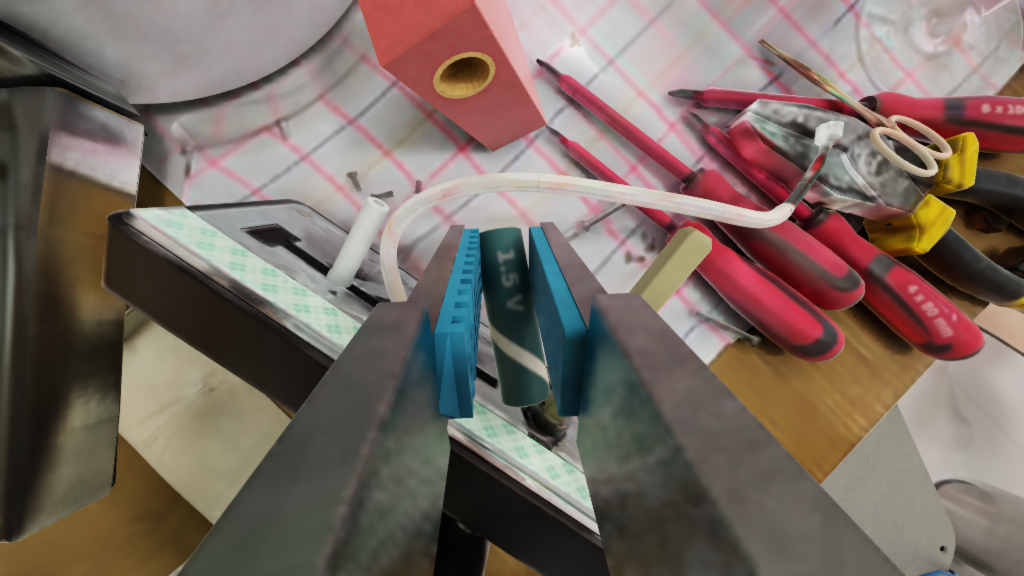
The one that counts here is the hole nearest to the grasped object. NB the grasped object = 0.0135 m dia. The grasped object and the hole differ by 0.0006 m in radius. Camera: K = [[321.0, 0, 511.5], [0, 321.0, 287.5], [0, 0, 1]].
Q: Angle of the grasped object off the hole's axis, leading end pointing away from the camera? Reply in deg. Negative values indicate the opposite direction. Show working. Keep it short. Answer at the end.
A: Leading end at (497, 232)
30 mm back along its center line: (516, 339)
If it were straight, that would be at (530, 335)
The difference has a component of 0.4 px nearer to the camera
At about 0.62 px/mm, that's 0.4 / 0.62 = 0.6 mm
Its back end leans asin(0.6 / 30) = 1° that way, so its leading end points further from the camera
=> 1

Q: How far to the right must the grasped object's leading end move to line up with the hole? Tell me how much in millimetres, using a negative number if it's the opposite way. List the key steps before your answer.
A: Leading end at (497, 232), hole at (464, 77)
Gap along the axis ≈ 44.5 mm
Pushed straight in, it lands at (446, 78)
Its miss has a component of 17.7 px to the left
Scale that way ≈ 3.6 px/mm
Offset = 17.7 / 3.6 = 4.9 mm
=> 4.9

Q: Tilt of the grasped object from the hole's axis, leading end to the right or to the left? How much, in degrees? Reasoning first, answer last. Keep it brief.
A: Leading end at (497, 232)
30 mm back along its center line: (516, 339)
If it were straight, that would be at (530, 335)
The difference has a component of 15.1 px to the left
At about 3.62 px/mm, that's 15.1 / 3.62 = 4.2 mm
Its back end leans asin(4.2 / 30) = 8° that way, so its leading end points to the right
=> Right, 8 degrees

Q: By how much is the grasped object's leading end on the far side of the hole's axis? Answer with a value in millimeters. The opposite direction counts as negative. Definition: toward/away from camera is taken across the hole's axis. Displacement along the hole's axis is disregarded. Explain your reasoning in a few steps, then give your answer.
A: Leading end at (497, 232), hole at (464, 77)
Gap along the axis ≈ 44.5 mm
Pushed straight in, it lands at (446, 78)
Its miss has a component of 4.9 px nearer to the camera
Scale that way ≈ 2.41 px/mm
Offset = 4.9 / 2.41 = 2.0 mm
=> -2.0

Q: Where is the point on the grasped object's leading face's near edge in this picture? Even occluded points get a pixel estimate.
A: (494, 227)

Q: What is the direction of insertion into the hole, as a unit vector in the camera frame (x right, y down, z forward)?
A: [-0.31, -0.95, 0.00]

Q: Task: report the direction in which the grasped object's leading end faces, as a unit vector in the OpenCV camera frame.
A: [-0.18, -0.98, 0.01]

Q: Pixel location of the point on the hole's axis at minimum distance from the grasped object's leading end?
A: (514, 228)
